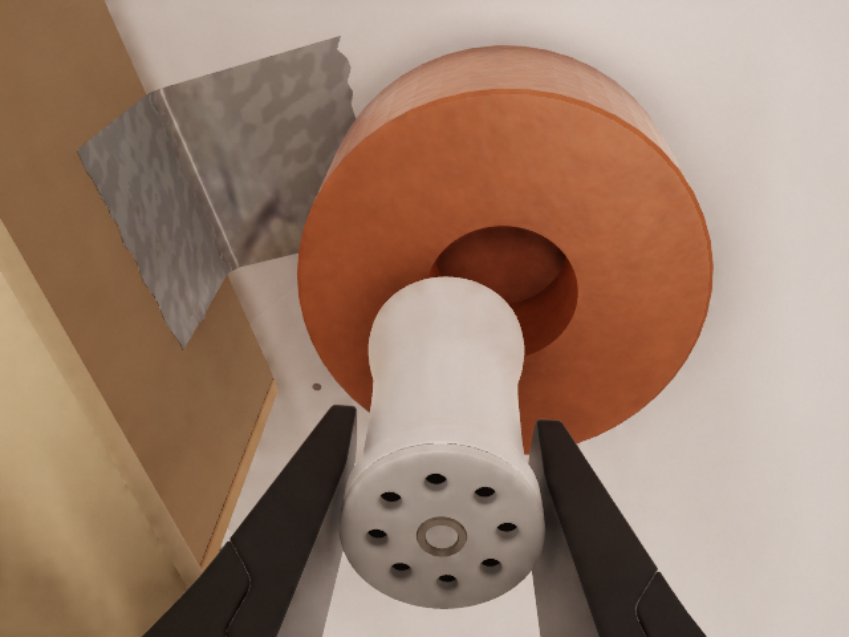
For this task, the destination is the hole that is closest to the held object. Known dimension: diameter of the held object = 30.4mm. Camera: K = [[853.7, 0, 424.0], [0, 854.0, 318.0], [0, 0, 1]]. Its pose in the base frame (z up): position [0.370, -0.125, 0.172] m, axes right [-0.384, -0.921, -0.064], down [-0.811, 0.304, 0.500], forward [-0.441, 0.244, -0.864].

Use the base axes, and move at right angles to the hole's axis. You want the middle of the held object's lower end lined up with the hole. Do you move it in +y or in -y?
-y
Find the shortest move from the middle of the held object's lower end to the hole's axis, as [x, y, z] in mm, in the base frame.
[-0.9, -11.5, 0.0]
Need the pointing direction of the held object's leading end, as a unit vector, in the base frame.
[-0.02, 0.04, -1.00]
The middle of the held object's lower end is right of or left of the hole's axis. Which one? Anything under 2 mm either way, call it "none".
Left
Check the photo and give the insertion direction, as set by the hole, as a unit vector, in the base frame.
[0.00, 0.00, -1.00]
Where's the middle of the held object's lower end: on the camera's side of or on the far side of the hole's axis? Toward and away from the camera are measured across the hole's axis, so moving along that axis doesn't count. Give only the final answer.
Far side
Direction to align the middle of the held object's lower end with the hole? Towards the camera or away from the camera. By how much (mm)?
Towards, 3.5 mm
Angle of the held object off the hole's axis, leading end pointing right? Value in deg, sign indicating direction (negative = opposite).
-2
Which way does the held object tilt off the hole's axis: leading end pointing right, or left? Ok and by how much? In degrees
Left, 2 degrees
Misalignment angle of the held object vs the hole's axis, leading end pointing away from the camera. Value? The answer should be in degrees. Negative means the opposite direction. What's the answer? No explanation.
2
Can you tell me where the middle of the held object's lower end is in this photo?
[446, 342]
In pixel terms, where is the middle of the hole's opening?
[501, 295]
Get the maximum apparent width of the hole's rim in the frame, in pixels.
152 px
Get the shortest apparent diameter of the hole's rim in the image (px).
133 px
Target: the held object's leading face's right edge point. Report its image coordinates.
[522, 343]
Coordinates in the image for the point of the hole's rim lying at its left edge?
[425, 293]
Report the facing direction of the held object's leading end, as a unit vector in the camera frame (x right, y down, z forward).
[0.03, -0.47, 0.88]
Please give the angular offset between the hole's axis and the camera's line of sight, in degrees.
29 degrees
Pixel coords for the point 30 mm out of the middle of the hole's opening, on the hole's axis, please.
[503, 375]
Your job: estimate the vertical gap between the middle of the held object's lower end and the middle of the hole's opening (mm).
13.5 mm
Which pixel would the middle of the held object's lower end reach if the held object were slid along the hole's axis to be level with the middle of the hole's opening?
[448, 309]
